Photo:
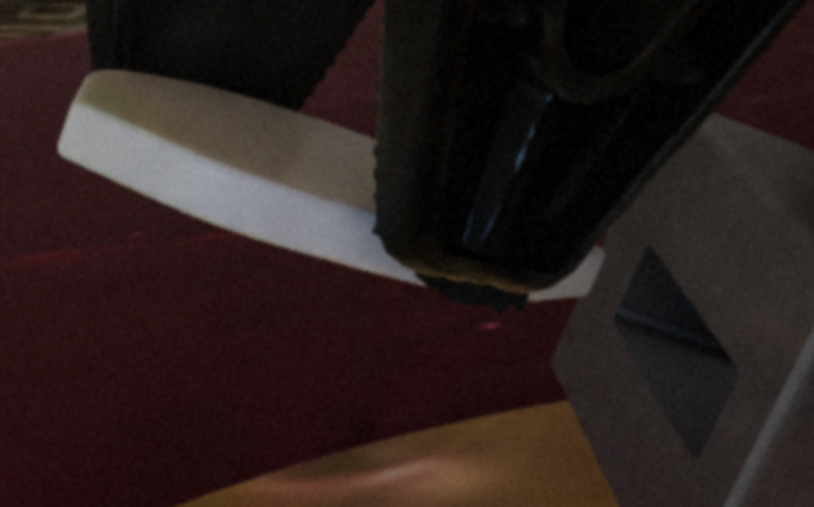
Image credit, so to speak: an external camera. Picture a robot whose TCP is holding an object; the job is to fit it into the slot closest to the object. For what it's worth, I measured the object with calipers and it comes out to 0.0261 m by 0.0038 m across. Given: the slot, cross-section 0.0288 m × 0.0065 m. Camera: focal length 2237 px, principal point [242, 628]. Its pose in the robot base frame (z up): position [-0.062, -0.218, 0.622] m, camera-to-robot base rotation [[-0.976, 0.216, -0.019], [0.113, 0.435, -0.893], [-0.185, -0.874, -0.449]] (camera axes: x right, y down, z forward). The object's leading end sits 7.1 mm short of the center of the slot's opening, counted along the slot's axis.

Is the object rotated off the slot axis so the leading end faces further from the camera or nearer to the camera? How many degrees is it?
27 deg further
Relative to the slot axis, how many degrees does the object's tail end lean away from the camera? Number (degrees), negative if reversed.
-27
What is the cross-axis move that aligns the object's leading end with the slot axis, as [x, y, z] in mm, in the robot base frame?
[1.6, 10.8, -1.0]
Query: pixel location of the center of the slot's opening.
[669, 345]
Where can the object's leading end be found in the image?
[556, 246]
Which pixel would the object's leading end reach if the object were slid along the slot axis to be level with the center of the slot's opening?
[646, 279]
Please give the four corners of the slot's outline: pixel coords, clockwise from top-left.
[648, 242], [741, 373], [695, 466], [611, 323]
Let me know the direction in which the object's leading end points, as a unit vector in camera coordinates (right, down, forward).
[0.81, 0.09, 0.58]
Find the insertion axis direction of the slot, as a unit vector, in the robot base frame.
[-0.85, 0.08, -0.52]
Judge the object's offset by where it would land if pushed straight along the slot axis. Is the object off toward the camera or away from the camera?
away from the camera
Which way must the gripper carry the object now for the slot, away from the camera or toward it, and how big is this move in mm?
Toward the camera, 10.3 mm.
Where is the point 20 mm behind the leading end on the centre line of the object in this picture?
[334, 190]
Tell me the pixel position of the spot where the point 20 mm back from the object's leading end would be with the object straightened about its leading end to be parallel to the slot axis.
[293, 151]
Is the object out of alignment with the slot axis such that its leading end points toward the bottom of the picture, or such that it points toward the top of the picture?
Up
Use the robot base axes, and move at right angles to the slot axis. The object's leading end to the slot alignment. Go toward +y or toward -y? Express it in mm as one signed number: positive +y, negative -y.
+10.8
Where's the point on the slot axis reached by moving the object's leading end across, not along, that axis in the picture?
[573, 311]
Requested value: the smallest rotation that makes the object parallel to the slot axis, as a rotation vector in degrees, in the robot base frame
[14, 1, -23]
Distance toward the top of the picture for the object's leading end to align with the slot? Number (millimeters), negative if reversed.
-3.7
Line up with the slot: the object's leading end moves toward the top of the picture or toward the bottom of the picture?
Down
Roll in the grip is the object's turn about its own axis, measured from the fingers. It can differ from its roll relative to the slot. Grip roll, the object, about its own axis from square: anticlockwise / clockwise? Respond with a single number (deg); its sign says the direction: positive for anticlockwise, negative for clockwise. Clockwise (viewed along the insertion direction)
-5
